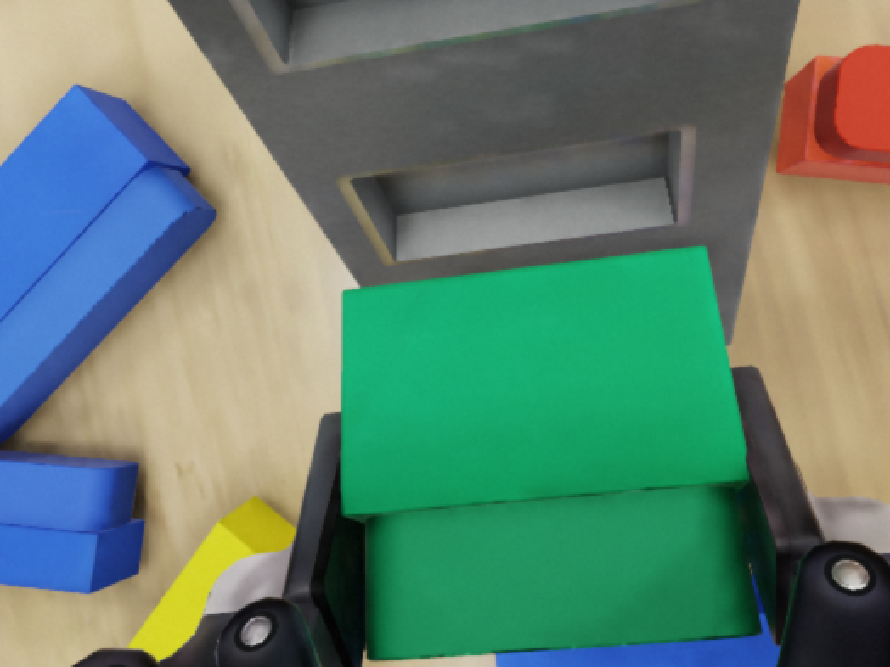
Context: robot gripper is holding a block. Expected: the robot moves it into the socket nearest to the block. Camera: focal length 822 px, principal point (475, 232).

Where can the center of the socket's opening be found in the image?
(522, 202)

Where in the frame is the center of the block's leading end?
(528, 298)

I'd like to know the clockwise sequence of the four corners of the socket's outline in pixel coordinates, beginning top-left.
(348, 179), (681, 128), (677, 223), (394, 262)

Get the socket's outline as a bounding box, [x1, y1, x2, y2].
[348, 128, 681, 262]

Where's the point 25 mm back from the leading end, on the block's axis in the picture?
(541, 432)

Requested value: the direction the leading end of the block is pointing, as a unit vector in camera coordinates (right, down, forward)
[-0.06, -0.90, 0.42]

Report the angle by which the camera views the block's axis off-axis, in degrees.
70

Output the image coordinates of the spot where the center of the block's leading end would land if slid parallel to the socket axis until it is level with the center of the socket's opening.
(516, 170)

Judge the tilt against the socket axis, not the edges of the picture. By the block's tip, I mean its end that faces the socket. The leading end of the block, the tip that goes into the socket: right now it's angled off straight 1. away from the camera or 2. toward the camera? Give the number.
2

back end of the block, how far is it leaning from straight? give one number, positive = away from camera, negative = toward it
+6°

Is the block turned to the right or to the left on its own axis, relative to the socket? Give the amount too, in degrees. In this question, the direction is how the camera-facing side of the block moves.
1 degree right

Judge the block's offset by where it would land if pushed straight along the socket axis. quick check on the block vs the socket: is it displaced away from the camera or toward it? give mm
toward the camera, 12.3 mm

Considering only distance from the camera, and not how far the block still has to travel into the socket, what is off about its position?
It is too close to the camera
